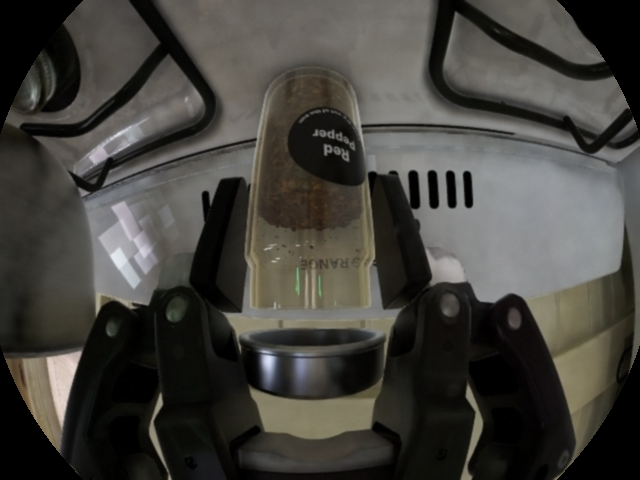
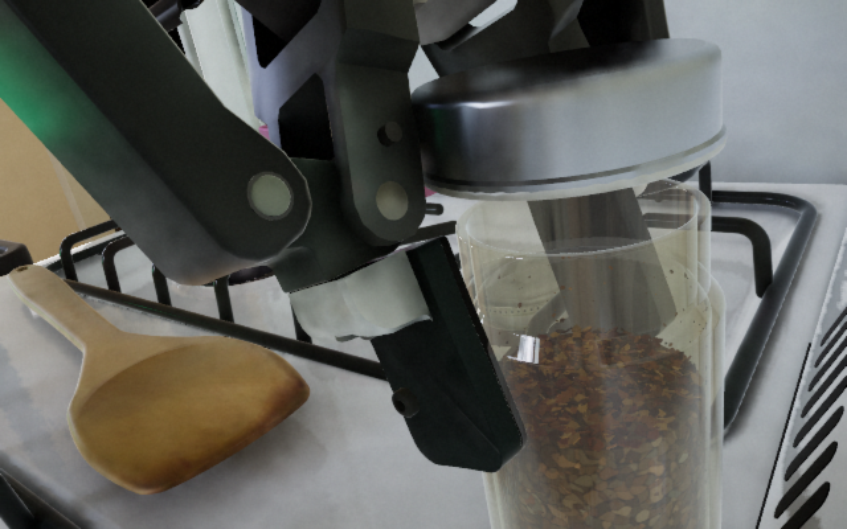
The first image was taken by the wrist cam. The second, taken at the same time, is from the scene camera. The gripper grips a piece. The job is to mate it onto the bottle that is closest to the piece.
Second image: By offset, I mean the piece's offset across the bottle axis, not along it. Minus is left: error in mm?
-1.3 mm
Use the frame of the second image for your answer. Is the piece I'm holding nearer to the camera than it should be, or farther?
It's farther than it should be.
